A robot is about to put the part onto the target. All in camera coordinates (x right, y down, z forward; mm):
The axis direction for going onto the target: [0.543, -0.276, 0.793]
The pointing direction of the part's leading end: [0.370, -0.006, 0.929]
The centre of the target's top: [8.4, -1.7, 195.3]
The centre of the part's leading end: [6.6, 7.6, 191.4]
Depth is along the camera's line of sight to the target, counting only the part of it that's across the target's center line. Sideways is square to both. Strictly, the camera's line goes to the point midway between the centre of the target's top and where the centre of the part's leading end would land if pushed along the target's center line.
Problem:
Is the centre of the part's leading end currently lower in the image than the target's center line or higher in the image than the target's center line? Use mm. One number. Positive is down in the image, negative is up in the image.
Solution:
7.3
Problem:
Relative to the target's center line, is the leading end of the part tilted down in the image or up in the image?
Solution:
down
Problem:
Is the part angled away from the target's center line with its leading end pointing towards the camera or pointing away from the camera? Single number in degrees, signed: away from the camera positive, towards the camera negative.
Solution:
18
